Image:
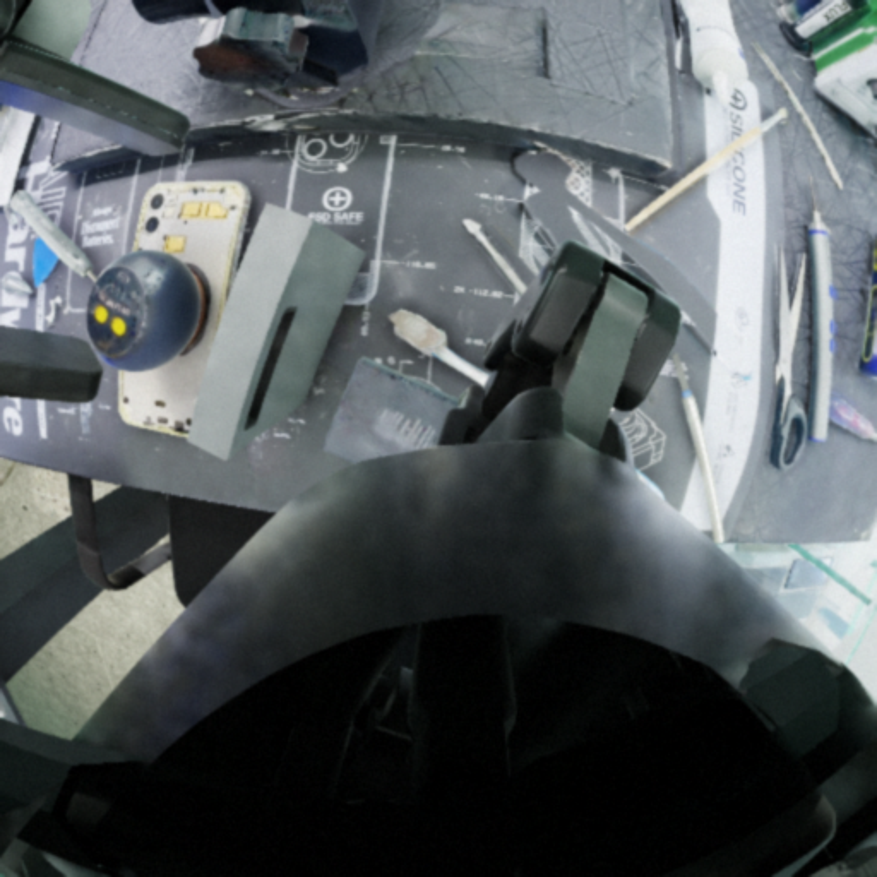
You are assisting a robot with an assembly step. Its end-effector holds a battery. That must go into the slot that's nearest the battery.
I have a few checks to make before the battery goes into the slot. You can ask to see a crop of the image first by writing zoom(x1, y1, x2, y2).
zoom(250, 250, 520, 520)
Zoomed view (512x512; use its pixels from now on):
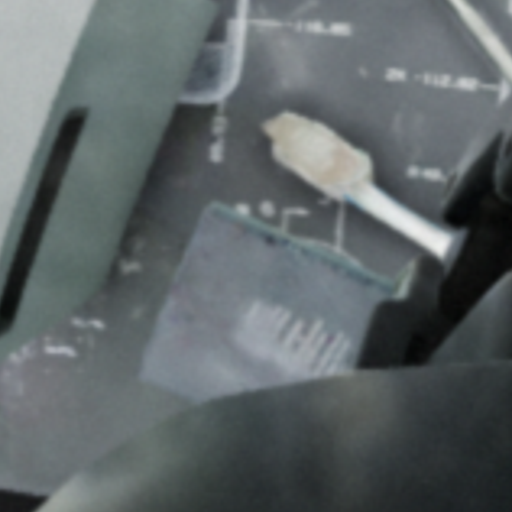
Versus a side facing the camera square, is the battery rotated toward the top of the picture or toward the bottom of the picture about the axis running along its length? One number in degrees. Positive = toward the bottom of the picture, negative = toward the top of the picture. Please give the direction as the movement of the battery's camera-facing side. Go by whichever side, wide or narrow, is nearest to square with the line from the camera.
19
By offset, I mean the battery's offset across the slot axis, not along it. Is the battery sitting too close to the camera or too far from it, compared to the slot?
Too far
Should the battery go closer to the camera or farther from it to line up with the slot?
Closer
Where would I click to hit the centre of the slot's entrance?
[35, 226]
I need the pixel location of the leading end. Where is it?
[169, 289]
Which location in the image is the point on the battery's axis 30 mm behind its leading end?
[297, 347]
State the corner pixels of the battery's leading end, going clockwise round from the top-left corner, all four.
[201, 204], [209, 198], [141, 366], [131, 379]
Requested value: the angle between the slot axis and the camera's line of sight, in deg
72°
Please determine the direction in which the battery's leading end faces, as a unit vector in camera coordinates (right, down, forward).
[-0.91, -0.41, -0.12]
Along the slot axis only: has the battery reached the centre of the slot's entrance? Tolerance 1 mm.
no
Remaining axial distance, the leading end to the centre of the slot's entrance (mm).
26.9 mm
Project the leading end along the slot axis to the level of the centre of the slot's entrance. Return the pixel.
[58, 239]
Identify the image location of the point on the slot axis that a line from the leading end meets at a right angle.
[157, 282]
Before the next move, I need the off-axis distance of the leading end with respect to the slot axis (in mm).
19.2 mm
